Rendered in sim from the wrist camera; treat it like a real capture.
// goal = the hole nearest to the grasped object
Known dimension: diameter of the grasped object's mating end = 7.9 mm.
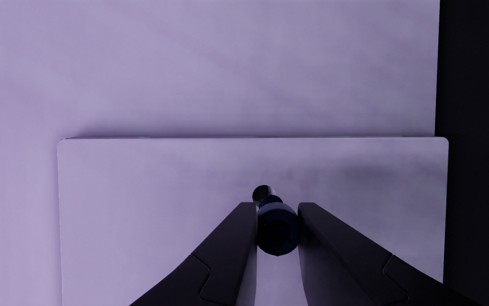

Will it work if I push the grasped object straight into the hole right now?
No. Tilt the grasped object's back end 8° right, pivoting on its leading end. Shift the grasped object 2.6 mm right and 1.6 mm toward the bottom of the picture. Then guide it straight in.
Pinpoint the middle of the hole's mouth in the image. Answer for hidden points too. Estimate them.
[264, 196]
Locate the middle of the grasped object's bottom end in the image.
[271, 206]
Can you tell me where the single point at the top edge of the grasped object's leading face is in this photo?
[271, 194]
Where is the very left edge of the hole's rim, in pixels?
[252, 196]
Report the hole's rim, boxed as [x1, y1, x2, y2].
[252, 185, 275, 207]
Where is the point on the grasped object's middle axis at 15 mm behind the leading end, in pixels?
[274, 219]
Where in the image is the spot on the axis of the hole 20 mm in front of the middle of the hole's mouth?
[275, 207]
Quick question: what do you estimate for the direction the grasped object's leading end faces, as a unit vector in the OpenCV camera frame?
[0.00, -0.11, 0.99]
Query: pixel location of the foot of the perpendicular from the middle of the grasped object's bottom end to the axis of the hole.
[279, 211]
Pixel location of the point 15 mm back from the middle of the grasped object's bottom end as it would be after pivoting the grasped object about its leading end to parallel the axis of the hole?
[282, 217]
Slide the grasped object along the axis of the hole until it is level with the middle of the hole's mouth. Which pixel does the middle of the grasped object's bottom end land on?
[257, 192]
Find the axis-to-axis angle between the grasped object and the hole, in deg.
8°
